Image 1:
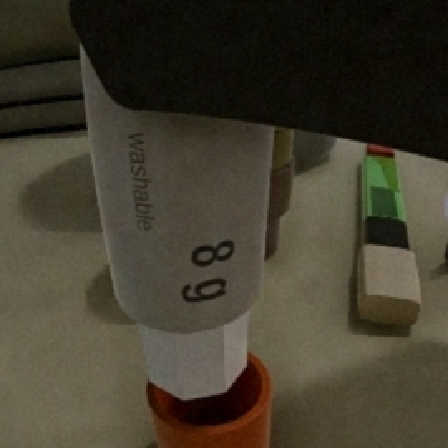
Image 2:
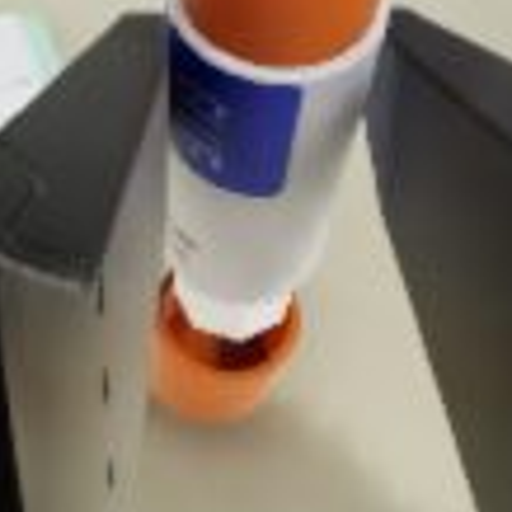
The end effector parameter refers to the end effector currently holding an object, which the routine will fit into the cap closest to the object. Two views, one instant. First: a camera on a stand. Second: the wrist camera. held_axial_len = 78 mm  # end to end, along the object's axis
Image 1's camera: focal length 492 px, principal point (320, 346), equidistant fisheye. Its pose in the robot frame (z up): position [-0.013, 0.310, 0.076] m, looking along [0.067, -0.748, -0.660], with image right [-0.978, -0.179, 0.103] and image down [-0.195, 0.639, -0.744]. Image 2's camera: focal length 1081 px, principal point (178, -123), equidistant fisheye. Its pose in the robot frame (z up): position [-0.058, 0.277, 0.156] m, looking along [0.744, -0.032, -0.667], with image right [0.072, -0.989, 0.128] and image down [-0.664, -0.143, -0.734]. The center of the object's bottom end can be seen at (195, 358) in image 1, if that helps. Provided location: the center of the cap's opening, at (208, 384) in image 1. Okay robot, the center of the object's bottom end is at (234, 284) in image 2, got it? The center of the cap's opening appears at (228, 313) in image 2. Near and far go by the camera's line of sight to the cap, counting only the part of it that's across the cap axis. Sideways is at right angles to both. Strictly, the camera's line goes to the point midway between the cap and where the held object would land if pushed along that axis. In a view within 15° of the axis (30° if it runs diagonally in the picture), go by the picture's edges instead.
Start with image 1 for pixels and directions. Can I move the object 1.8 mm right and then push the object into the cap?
No. Tilt the object's rear end 6.5° farther from the camera, pivoting on its lower end. Then make that move, and slide it straight in.
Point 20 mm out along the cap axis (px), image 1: (202, 286)
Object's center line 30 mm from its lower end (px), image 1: (184, 194)
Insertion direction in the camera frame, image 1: [-0.10, 0.74, 0.66]
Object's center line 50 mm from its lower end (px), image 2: (265, 82)
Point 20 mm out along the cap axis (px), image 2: (253, 249)
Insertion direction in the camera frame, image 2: [-0.13, 0.73, 0.67]
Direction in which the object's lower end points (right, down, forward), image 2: [-0.02, 0.71, 0.70]
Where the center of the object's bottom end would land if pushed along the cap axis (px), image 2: (227, 301)
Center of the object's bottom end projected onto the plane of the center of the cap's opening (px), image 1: (197, 382)
